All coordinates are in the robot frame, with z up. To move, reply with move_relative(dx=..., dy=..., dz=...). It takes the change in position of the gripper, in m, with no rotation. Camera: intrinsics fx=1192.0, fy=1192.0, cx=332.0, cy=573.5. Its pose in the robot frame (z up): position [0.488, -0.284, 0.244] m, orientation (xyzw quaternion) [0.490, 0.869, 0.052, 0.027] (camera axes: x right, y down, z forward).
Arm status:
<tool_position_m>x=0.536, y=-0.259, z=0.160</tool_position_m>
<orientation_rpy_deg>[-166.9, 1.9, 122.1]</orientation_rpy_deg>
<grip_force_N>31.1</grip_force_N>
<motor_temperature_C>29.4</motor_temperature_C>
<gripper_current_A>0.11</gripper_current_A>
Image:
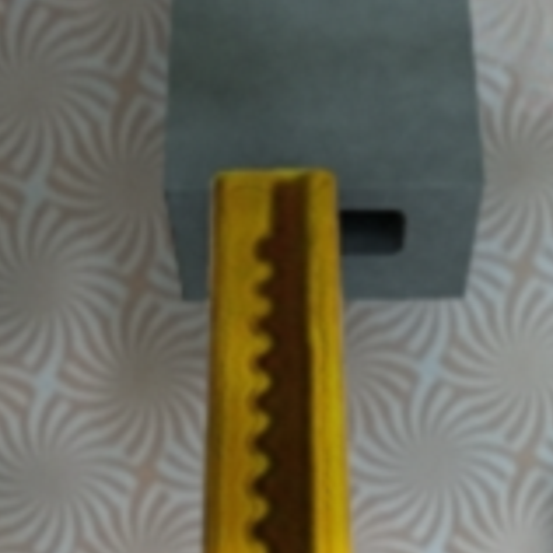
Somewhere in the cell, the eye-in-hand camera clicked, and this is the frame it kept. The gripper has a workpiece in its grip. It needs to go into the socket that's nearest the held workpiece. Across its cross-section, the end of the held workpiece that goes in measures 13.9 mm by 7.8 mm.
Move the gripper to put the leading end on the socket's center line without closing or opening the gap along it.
move_relative(dx=0.001, dy=0.010, dz=-0.011)
